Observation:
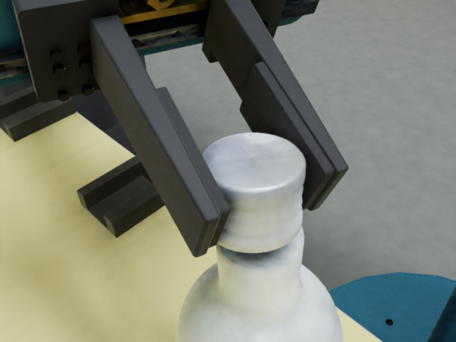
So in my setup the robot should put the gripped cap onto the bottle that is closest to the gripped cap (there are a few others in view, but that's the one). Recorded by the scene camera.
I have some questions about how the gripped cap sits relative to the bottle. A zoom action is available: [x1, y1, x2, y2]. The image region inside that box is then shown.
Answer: [180, 120, 370, 310]
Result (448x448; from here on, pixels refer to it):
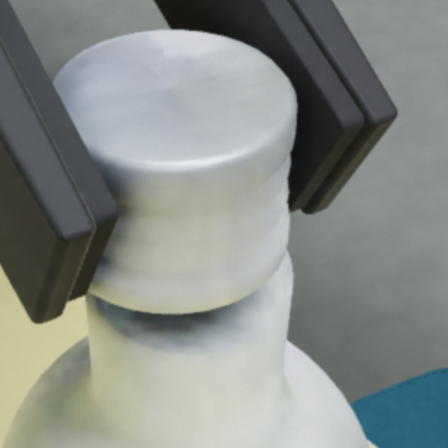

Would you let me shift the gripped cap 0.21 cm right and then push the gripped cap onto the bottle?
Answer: No. Swing the gripped cap's back end 8° to the near side, pivoting on its bottom. Then make that move, and slide it straight on.

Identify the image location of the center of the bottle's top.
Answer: (187,270)

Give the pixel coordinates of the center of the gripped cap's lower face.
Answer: (170,238)

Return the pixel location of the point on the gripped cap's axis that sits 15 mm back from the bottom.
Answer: (169,141)

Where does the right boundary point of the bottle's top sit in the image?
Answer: (293,271)

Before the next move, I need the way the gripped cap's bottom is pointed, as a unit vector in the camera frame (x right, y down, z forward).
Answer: [0.04, 0.83, 0.56]

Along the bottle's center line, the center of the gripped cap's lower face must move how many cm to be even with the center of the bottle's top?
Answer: 0.66 cm

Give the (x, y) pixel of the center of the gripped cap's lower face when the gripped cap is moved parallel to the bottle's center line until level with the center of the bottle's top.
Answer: (171,272)
